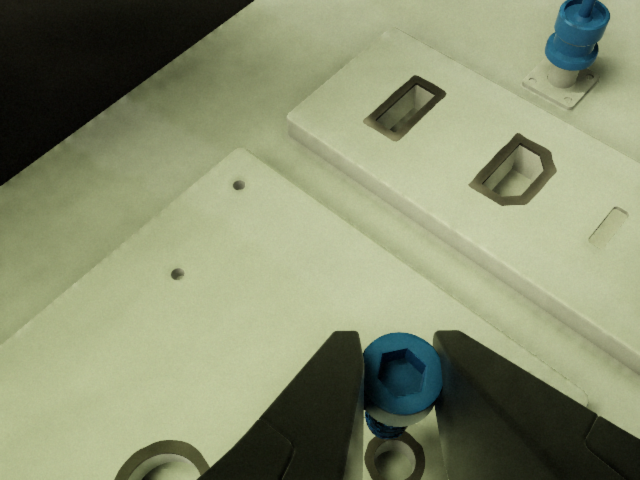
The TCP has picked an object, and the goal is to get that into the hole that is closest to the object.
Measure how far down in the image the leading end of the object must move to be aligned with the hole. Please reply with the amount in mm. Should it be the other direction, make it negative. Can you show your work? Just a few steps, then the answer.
Leading end at (386, 416), hole at (394, 459)
Gap along the axis ≈ 20.6 mm
Pushed straight in, it lands at (382, 445)
Its miss has a component of 14.2 px up in the image
Scale that way ≈ 4.81 px/mm
Offset = 14.2 / 4.81 = 3.0 mm
=> 3.0
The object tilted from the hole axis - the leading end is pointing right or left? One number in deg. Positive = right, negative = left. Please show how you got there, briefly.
Leading end at (386, 416)
20 mm back along its center line: (396, 387)
If it were straight, that would be at (392, 379)
The difference has a component of 3.9 px right
At about 6.22 px/mm, that's 3.9 / 6.22 = 0.6 mm
Its top leans asin(0.6 / 20) = 2° that way, so its leading end points left
=> -2
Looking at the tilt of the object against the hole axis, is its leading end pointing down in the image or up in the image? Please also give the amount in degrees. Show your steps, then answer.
Leading end at (386, 416)
20 mm back along its center line: (396, 387)
If it were straight, that would be at (392, 379)
The difference has a component of 7.1 px down in the image
At about 5.99 px/mm, that's 7.1 / 5.99 = 1.2 mm
Its top leans asin(1.2 / 20) = 3° that way, so its leading end points up in the image
=> up, 3°
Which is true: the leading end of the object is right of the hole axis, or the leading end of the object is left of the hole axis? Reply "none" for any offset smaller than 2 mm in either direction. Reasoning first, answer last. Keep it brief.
Leading end at (386, 416), hole at (394, 459)
Gap along the axis ≈ 20.6 mm
Pushed straight in, it lands at (382, 445)
Its miss has a component of 11.6 px left
Scale that way ≈ 4.73 px/mm
Offset = 11.6 / 4.73 = 2.5 mm
=> left
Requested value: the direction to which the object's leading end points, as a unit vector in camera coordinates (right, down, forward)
[0.01, 0.47, 0.88]
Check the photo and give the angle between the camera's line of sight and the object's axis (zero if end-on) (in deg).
14°
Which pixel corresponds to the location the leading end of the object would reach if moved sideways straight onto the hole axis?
(401, 432)
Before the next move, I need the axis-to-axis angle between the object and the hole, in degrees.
4°
